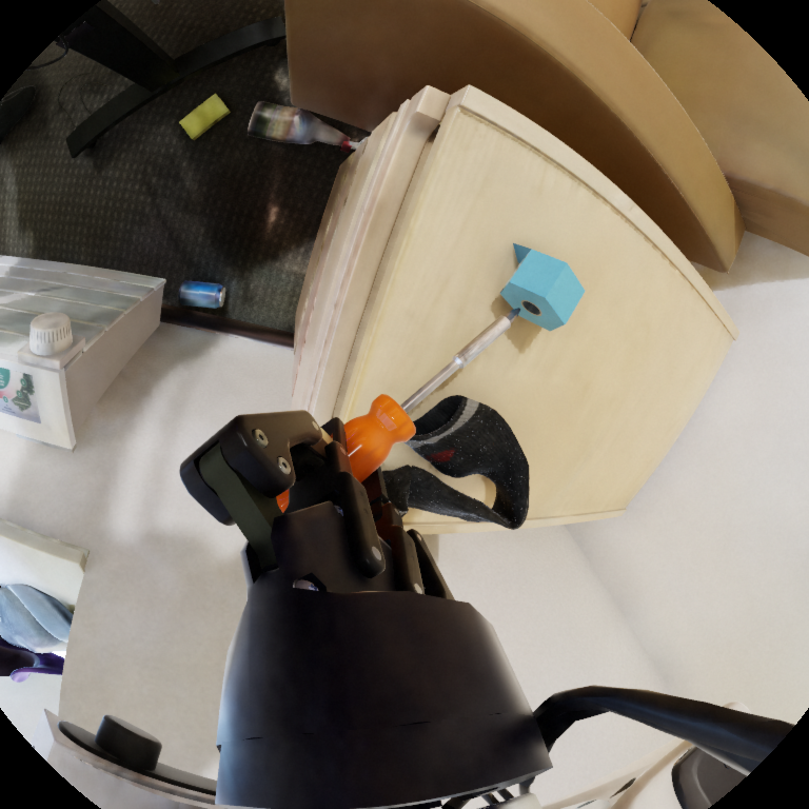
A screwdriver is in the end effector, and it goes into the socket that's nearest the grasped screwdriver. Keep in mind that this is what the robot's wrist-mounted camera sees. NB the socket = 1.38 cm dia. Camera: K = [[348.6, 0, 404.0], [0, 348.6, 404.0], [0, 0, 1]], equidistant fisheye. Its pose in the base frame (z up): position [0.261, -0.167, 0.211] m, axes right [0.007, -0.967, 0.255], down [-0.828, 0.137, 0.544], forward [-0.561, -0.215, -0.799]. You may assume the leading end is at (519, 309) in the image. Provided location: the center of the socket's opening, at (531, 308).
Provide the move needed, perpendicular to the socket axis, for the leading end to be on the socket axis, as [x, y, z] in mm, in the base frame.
[-2.9, -4.4, 3.3]
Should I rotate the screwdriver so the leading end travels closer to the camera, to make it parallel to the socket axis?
Yes
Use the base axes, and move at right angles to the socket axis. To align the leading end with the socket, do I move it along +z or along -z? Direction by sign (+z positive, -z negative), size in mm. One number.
3
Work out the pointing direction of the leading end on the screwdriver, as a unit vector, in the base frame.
[0.42, -0.85, -0.32]
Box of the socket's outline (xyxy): [522, 301, 540, 314]
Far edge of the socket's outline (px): (529, 311)
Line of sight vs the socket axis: 67°
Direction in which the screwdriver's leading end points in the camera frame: [0.74, -0.64, 0.20]
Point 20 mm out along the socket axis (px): (516, 331)
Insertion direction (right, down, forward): [0.58, -0.82, -0.03]
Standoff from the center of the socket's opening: 6 mm
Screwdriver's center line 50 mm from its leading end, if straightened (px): (478, 369)
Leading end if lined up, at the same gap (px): (527, 314)
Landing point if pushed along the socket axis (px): (523, 302)
